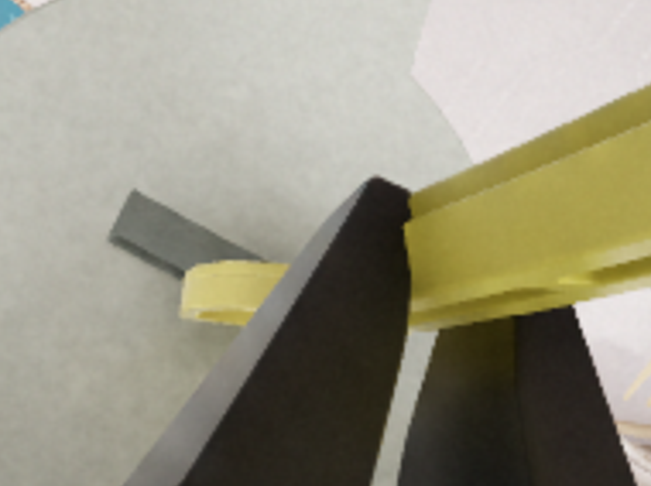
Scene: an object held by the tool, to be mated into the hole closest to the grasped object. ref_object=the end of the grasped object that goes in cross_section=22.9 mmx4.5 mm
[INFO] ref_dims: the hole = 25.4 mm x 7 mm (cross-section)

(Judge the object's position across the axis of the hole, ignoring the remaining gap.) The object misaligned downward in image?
Yes
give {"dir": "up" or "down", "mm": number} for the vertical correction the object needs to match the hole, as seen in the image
{"dir": "up", "mm": 5}
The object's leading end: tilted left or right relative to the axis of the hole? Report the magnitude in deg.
Right, 2 degrees
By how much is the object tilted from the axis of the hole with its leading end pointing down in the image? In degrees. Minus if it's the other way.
-6
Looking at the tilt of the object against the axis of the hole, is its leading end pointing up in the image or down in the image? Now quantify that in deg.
Up, 6 degrees
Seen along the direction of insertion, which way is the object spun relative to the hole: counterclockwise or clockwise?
It's spun counterclockwise.
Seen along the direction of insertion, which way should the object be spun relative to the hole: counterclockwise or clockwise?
It should be spun clockwise.
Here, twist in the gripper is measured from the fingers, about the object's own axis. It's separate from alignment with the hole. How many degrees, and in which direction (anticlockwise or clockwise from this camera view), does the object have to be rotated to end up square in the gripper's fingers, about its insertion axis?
14°, clockwise
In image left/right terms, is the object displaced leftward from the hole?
No
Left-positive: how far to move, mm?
5 mm
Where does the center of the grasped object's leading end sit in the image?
[270, 312]
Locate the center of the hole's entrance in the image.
[219, 268]
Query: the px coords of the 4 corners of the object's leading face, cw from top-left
[182, 277], [360, 306], [356, 345], [176, 318]
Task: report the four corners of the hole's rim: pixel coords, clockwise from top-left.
[132, 187], [329, 292], [307, 345], [105, 240]
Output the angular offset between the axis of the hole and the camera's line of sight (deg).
21 degrees
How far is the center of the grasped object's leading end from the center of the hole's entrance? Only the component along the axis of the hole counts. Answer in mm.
2 mm
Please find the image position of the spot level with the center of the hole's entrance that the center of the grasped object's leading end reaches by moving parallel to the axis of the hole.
[264, 316]
